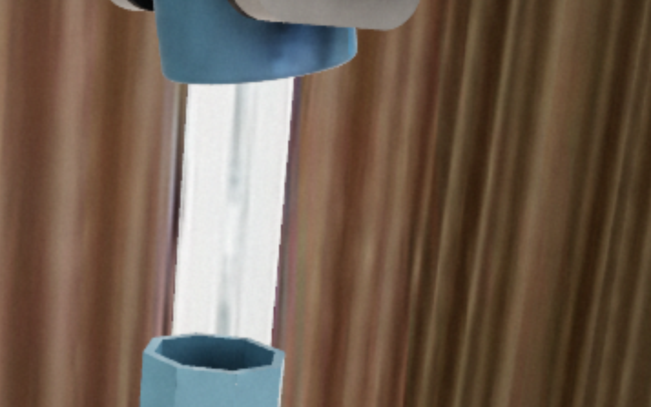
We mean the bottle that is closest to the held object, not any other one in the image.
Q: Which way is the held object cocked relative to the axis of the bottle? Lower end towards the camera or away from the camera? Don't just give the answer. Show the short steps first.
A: If it were straight, the held object would be seen about 88° from end-on
It's seen about 82° from end-on
Its back end leans 88 - 82 = 6° towards the camera, so its lower end points away from the camera
Final answer: away

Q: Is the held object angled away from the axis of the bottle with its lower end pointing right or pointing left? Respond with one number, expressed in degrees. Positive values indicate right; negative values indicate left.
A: 11

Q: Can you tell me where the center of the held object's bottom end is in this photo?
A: [259, 67]

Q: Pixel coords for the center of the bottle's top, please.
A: [214, 351]

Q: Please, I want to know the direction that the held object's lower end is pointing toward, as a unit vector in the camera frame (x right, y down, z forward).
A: [0.11, 0.93, 0.34]

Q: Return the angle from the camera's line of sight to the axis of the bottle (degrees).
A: 73°

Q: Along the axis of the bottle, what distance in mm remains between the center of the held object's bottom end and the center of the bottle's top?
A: 36.4 mm

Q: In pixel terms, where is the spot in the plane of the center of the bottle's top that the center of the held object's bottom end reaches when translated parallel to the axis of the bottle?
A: [235, 353]

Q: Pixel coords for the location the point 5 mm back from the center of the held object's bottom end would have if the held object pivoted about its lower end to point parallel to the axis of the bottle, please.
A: [263, 24]
